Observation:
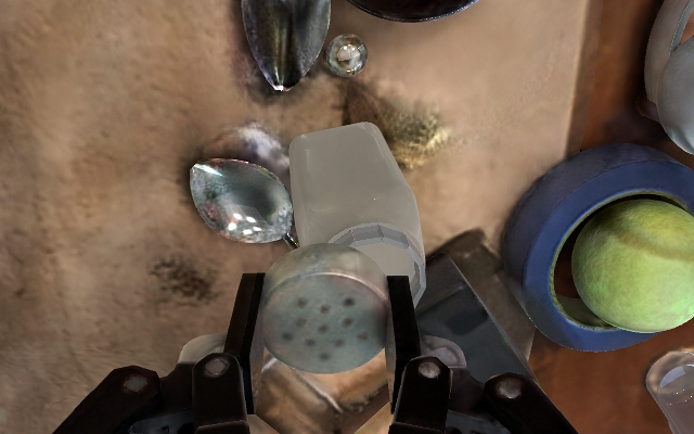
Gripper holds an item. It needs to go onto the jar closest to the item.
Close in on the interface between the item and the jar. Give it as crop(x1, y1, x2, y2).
crop(120, 94, 460, 434)
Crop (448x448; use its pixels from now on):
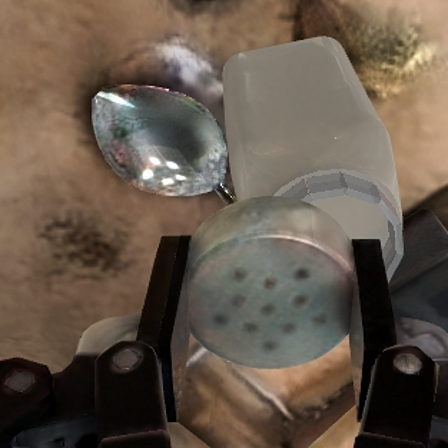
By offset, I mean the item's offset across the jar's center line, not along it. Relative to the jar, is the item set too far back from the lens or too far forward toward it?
Too far forward toward the lens, 4 mm.
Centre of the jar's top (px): (335, 251)
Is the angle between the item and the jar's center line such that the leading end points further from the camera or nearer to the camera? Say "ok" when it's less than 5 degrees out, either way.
ok
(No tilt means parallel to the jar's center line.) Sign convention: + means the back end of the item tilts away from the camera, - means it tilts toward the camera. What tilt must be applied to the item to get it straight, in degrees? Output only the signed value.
-2
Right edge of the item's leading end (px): (353, 249)
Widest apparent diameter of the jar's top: 140 px
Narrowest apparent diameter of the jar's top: 117 px
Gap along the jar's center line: 5 mm
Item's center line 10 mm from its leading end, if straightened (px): (274, 288)
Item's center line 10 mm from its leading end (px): (269, 290)
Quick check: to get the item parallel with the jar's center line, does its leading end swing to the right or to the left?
Left
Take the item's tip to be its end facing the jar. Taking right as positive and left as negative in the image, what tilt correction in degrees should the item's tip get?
-6°
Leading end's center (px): (270, 264)
